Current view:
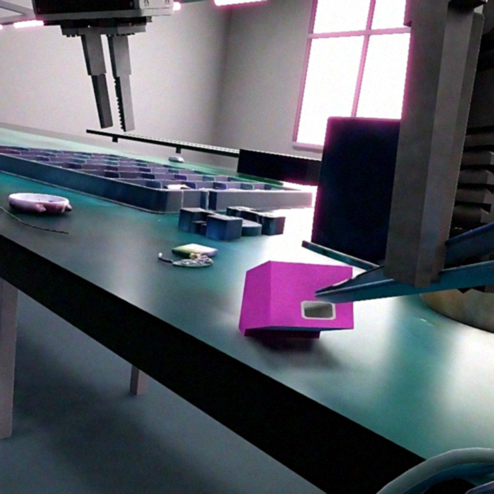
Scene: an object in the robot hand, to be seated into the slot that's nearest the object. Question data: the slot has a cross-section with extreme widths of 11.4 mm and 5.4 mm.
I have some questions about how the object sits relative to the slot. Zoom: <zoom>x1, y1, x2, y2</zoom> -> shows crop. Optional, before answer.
<zoom>250, 220, 390, 360</zoom>
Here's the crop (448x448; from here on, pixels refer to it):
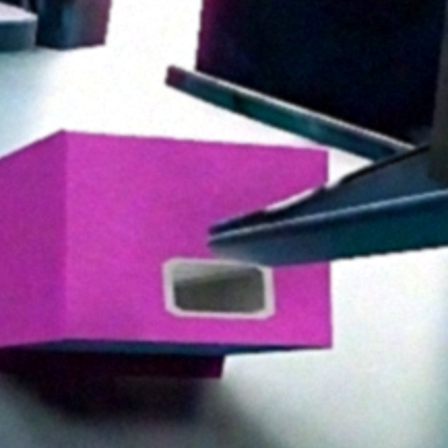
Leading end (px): (235, 246)
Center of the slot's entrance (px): (219, 288)
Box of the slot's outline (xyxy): [172, 262, 265, 314]
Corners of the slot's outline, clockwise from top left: (172, 262), (264, 266), (265, 314), (172, 310)
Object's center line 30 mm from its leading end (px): (383, 211)
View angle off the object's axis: 26 deg
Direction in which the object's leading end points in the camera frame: [-0.29, 0.19, 0.94]
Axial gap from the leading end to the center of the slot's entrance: 14.7 mm
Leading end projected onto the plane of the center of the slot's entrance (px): (178, 258)
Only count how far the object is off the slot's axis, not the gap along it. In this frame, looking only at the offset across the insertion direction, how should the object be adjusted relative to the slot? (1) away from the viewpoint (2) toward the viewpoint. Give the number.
1
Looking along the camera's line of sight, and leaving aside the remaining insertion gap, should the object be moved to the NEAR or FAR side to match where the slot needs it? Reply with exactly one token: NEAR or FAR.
FAR
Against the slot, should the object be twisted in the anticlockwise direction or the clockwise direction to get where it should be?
anticlockwise
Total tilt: 1 deg
